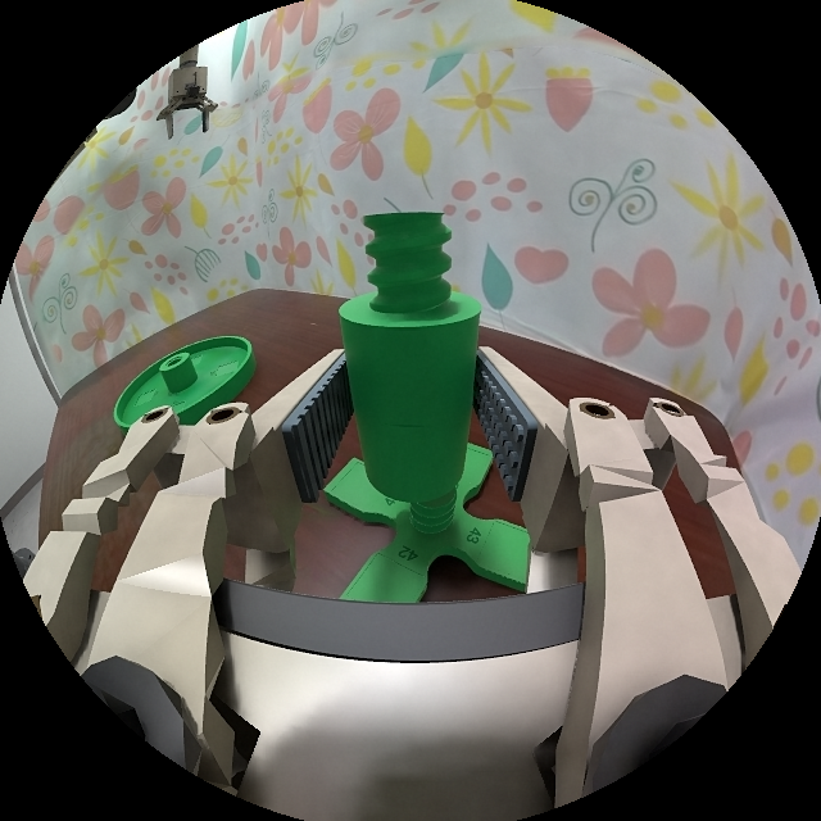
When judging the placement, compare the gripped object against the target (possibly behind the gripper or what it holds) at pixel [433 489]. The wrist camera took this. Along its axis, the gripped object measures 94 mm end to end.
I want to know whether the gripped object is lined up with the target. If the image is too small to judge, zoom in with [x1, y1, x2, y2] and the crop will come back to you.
[290, 260, 580, 550]
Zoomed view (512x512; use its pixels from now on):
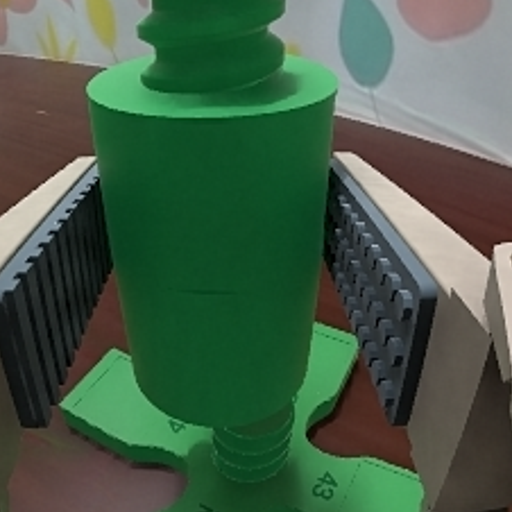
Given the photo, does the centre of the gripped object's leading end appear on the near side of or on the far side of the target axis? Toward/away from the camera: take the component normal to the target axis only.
near side
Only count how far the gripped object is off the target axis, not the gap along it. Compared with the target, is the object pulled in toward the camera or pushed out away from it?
Pulled in
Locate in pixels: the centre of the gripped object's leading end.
(220, 356)
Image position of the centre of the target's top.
(252, 404)
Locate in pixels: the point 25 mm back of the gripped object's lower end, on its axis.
(218, 274)
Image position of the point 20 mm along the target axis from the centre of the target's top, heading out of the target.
(256, 356)
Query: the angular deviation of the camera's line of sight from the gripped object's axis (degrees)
43
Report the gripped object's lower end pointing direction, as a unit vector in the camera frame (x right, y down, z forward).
[0.03, 0.80, 0.60]
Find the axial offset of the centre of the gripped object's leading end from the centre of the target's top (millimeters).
22.9
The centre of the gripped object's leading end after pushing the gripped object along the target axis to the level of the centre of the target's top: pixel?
(220, 411)
